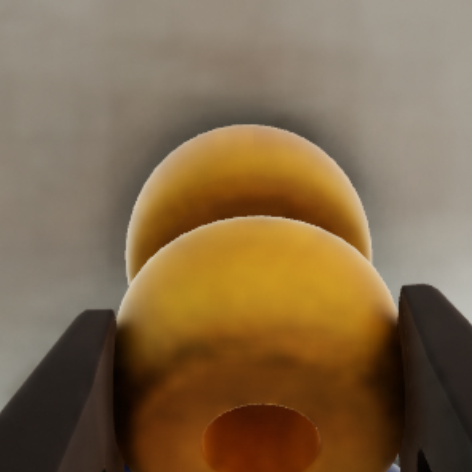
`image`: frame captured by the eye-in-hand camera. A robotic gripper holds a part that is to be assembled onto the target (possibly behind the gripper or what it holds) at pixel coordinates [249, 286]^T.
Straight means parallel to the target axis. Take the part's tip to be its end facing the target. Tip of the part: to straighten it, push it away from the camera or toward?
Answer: Away
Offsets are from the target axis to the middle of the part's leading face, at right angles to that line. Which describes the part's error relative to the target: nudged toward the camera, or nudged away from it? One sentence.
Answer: It's nudged toward the camera.
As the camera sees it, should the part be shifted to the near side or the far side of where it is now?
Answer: the far side
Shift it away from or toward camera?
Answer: Away
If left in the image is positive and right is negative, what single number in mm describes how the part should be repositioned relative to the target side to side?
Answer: +1 mm
